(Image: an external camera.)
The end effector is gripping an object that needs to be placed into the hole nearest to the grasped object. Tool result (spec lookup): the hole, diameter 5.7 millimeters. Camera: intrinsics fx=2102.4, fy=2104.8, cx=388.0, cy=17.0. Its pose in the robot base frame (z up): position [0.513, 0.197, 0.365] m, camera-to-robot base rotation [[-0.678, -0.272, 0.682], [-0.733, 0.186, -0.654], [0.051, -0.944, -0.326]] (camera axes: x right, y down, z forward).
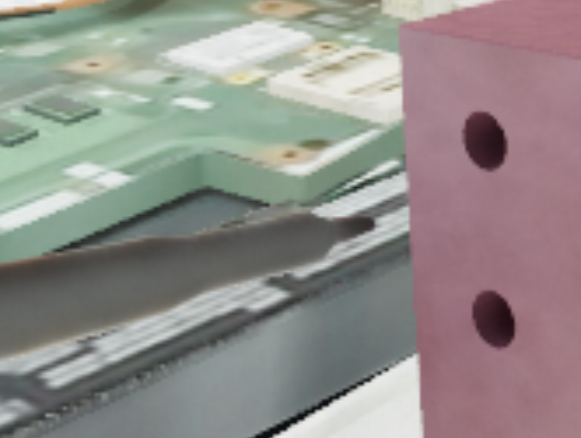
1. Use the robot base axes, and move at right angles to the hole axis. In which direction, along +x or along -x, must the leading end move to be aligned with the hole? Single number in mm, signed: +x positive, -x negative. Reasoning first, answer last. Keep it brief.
Move down in the image ≈ -3.8 mm, along [-0.52, 0.00, -0.85]
Move farther from the camera ≈ -1.2 mm, along [0.85, 0.00, -0.52]
x: -3.8 × -0.52 + -1.2 × 0.85 = 1.0 mm
So: 1.0
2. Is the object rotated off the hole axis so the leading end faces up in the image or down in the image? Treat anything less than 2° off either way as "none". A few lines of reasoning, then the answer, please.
Leading end at (369, 223)
30 mm back along its center line: (89, 291)
If it were straight, that would be at (90, 318)
The difference has a component of 26.0 px up in the image
At about 12.65 px/mm, that's 26.0 / 12.65 = 2.1 mm
Its back end leans asin(2.1 / 30) = 4° that way, so its leading end points down in the image
So: Down
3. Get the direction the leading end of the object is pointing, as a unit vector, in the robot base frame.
[-0.01, -1.00, -0.07]
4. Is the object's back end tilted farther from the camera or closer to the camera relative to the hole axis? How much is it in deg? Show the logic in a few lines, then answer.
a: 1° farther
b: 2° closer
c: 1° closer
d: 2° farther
If it were straight, the object would be seen about 51° from end-on
It's seen about 49° from end-on
Its back end leans 51 - 49 = 2° closer to the camera, so its leading end points farther from the camera
So: b
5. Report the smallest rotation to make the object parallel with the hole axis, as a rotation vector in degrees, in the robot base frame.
[-4, 0, 1]
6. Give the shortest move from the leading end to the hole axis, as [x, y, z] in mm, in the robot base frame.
[1.0, 0.0, 3.9]
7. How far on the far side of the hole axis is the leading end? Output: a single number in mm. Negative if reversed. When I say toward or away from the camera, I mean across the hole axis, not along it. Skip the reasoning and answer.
1.2
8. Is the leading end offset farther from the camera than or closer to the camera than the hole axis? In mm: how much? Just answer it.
1.2 mm farther
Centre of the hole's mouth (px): (484, 141)
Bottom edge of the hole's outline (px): (494, 170)
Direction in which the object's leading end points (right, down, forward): [0.73, -0.11, 0.67]
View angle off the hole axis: 48°
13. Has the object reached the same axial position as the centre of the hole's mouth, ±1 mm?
No
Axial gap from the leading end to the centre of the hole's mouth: 15.2 mm
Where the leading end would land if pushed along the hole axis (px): (489, 182)
